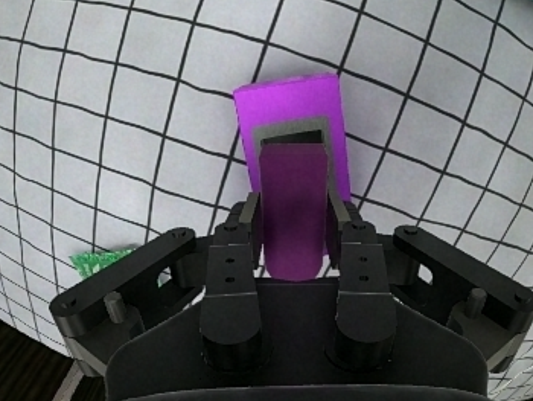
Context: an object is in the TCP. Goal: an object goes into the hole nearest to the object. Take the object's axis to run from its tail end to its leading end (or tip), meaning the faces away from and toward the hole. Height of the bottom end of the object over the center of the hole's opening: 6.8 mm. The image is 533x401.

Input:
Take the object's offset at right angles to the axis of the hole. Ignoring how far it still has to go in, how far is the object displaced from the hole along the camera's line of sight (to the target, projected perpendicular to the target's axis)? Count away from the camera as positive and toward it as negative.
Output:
+2 mm
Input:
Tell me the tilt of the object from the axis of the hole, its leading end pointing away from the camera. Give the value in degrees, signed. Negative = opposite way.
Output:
-1
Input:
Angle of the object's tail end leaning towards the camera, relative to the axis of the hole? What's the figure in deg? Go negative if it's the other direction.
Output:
-1
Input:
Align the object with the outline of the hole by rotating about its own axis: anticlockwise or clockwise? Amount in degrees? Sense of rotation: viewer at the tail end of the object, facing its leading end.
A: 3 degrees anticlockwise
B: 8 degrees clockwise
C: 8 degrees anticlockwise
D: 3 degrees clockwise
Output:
C
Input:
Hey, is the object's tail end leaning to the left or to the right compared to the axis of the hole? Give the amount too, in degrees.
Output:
left, 1 degree
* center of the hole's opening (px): [300, 191]
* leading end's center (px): [292, 200]
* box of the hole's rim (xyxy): [259, 129, 335, 245]
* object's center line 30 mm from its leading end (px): [293, 230]
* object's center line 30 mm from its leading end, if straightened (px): [294, 229]
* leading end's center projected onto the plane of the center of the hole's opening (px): [292, 195]
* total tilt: 1 degree
